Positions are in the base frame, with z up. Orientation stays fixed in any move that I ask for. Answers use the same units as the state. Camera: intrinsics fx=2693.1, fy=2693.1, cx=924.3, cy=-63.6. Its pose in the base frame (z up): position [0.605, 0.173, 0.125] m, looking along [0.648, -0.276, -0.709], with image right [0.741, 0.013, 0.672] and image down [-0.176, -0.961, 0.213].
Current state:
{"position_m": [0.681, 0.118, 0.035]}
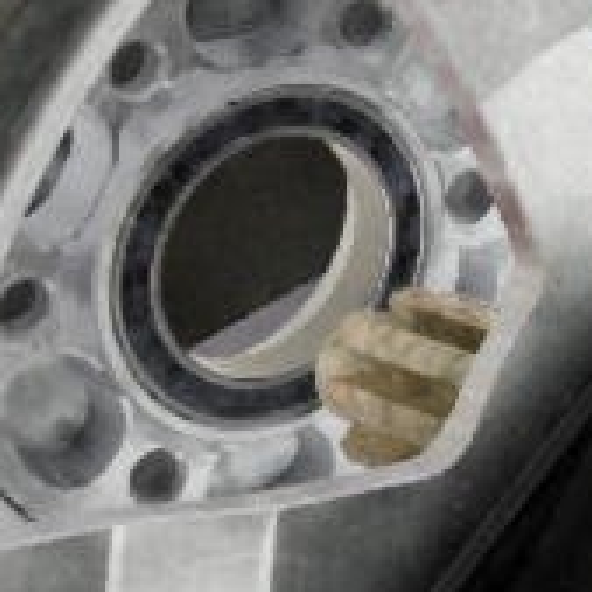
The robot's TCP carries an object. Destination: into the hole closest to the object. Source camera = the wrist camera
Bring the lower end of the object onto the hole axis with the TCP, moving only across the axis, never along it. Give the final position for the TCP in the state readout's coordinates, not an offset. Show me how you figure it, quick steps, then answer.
Now at [0.681, 0.118, 0.035]
Move by [0.003, 0.001, 0.000]
x: 0.681 + 0.003 = 0.684
y: 0.118 + 0.001 = 0.119
z: 0.035 + 0.000 = 0.035
So: [0.684, 0.119, 0.035]
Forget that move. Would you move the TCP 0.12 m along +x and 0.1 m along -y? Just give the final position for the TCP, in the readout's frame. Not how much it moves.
[0.801, 0.018, 0.035]
